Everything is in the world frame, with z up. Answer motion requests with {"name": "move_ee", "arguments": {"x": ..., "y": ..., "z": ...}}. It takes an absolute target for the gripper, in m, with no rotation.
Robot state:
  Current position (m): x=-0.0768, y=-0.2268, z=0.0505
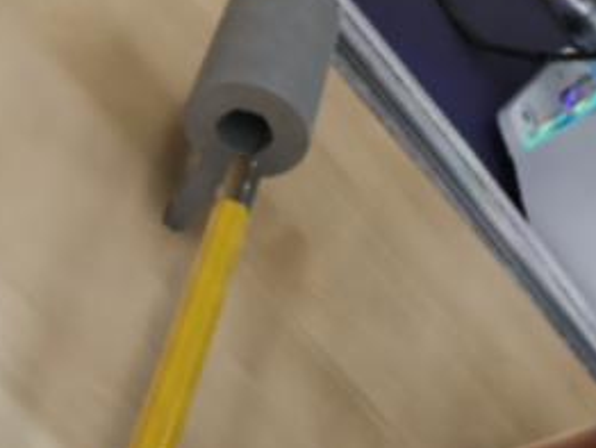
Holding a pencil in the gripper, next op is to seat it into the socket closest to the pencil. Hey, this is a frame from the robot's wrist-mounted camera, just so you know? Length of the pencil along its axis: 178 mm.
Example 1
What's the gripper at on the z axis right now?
0.0505
